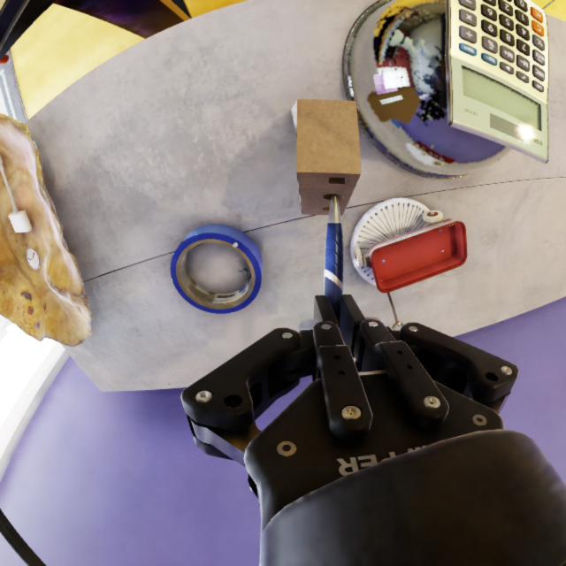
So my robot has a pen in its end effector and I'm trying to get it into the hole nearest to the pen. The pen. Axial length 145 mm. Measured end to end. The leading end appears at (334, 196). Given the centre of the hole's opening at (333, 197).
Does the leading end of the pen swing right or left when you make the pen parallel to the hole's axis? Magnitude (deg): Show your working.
Leading end at (334, 196)
50 mm back along its center line: (333, 281)
If it were straight, that would be at (333, 283)
The difference has a component of 0.0 px right
At about 1.73 px/mm, that's 0.0 / 1.73 = 0.0 mm
Its rear end leans asin(0.0 / 50) = 0° that way
Answer: 0°
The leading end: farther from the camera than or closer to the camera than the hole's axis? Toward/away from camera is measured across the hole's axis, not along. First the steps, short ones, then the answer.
Leading end at (334, 196), hole at (333, 197)
Gap along the axis ≈ 1.4 mm
Pushed straight in, it lands at (334, 194)
Its miss has a component of 2.8 px closer to the camera
Scale that way ≈ 0.52 px/mm
Offset = 2.8 / 0.52 = 5.4 mm
Answer: closer
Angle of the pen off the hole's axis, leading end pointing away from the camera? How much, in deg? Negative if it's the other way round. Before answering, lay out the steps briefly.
If it were straight, the pen would be seen about 72° from end-on
It's seen about 84° from end-on
Its rear end leans 84 - 72 = 12° farther from the camera, so its leading end points closer to the camera
Answer: -12
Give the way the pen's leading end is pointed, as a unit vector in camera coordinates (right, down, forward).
[-0.01, -0.98, -0.20]
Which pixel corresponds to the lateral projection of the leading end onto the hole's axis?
(333, 199)
